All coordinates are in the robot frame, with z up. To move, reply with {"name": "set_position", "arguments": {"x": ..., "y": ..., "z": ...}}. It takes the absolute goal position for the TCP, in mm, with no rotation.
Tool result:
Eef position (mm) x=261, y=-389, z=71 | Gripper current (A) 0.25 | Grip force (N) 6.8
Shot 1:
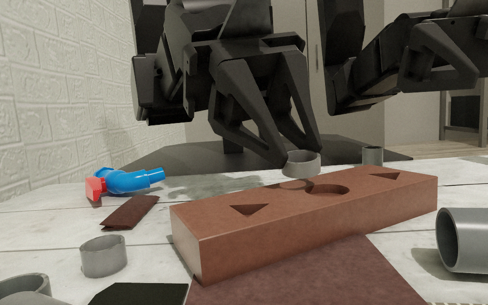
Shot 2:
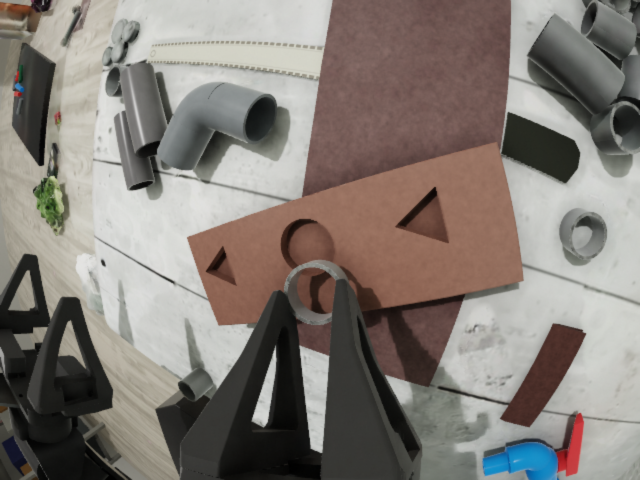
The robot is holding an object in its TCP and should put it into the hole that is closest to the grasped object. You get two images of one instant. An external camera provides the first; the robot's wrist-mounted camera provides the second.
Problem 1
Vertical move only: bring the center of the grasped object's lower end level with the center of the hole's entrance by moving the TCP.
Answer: {"name": "set_position", "arguments": {"x": 261, "y": -389, "z": 60}}

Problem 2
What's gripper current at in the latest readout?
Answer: 0.25 A
